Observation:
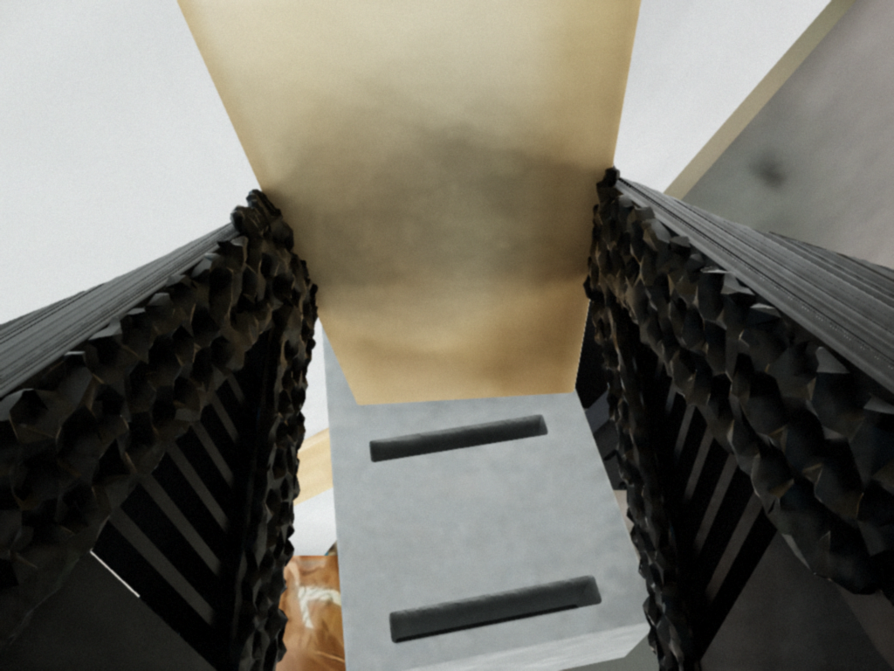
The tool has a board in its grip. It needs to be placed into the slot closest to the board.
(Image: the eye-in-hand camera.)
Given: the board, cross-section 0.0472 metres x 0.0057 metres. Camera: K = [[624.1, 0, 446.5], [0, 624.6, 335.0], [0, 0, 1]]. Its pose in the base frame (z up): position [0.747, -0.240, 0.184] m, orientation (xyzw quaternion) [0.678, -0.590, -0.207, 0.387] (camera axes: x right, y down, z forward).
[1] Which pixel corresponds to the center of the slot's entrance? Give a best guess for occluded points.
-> (459, 437)

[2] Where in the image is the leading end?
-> (464, 388)

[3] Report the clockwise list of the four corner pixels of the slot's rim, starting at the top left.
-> (368, 441), (542, 413), (548, 434), (371, 462)

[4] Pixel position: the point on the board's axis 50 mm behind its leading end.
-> (443, 231)

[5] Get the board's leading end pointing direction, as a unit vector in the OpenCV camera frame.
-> [0.09, 0.55, 0.83]

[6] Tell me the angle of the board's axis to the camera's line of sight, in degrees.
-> 29°

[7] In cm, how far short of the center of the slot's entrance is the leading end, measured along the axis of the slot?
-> 3.40 cm

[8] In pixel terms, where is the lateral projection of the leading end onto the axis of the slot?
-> (461, 362)

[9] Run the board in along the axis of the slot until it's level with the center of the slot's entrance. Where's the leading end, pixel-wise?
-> (461, 461)

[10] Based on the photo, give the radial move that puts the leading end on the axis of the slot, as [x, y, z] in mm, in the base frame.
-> [0.2, -0.8, -7.0]

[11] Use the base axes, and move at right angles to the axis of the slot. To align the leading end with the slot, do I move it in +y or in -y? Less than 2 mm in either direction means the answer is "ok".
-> ok

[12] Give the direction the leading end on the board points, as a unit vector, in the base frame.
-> [-0.95, -0.32, -0.07]

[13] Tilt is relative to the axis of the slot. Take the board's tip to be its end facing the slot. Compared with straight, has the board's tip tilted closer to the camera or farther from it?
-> Farther from the camera.

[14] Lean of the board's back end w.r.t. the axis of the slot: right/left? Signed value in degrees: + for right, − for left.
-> -5

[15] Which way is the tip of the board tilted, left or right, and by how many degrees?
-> Right, 5 degrees

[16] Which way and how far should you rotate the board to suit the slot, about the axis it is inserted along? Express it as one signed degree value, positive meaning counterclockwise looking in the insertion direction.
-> +9°

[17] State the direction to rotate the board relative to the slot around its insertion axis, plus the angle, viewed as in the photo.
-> counterclockwise, 9°

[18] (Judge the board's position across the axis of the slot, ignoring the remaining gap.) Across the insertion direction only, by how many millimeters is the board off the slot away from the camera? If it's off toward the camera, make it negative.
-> -7.0 mm
